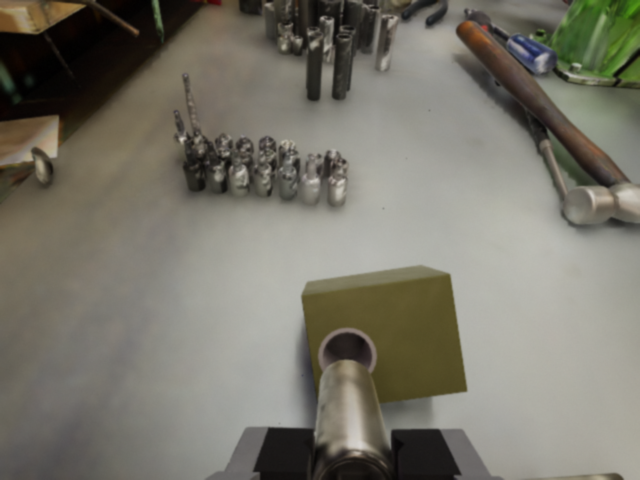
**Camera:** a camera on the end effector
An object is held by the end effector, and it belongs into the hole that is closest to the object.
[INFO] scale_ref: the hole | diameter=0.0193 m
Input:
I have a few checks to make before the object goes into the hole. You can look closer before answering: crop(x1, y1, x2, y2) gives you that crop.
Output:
crop(250, 280, 450, 480)
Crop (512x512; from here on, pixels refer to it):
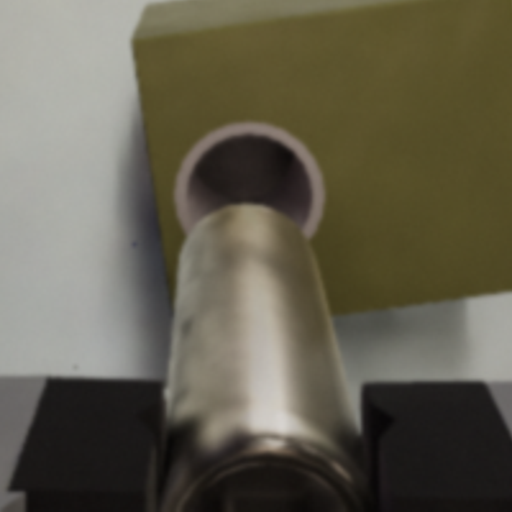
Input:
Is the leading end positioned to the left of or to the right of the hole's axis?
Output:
Left
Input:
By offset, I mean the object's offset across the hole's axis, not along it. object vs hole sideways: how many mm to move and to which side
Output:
2 mm, right
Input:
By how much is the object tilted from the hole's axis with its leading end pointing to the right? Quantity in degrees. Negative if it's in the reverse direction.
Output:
1
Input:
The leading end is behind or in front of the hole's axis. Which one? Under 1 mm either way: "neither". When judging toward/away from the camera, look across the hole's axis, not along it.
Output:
neither
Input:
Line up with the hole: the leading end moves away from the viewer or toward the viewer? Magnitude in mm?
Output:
0 mm
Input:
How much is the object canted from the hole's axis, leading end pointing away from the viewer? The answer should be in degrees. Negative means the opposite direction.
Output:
-1
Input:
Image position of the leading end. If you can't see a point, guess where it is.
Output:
(246, 267)
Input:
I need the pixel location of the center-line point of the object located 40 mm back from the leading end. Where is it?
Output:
(261, 469)
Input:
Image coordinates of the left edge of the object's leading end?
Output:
(179, 276)
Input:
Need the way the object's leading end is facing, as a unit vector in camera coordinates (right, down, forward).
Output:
[0.04, -0.04, 1.00]
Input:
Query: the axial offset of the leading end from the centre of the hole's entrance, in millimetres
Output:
26 mm
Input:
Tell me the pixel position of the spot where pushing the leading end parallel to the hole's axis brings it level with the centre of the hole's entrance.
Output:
(238, 200)
